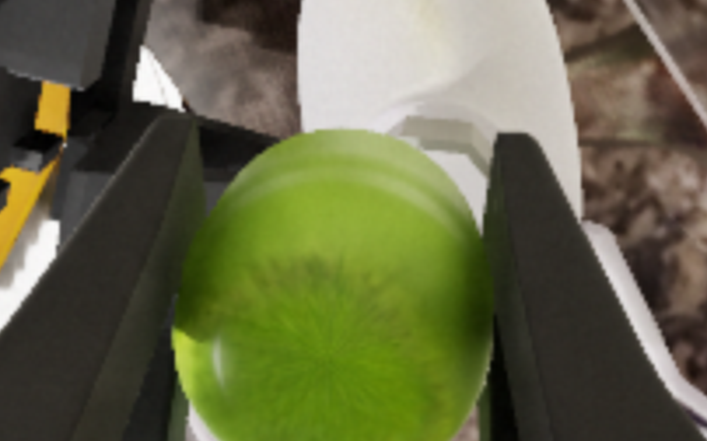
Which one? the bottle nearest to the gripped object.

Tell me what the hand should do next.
Tilt the gripped object's rear end 3° left and 4° to the far side, pivoting on its leading end. Shift the gripped object 7 mm right and 2 mm to the far side. Then guide it straight on.
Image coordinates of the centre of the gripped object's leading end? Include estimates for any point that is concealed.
[343, 264]
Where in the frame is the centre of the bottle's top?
[428, 221]
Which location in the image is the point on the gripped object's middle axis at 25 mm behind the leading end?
[330, 345]
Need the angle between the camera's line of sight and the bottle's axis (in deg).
16°
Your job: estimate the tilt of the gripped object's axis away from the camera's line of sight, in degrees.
15°
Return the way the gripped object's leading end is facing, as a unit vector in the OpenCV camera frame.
[0.04, -0.18, 0.98]
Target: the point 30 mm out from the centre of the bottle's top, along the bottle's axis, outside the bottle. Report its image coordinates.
[412, 307]
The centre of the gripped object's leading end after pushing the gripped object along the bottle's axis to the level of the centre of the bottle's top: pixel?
[372, 185]
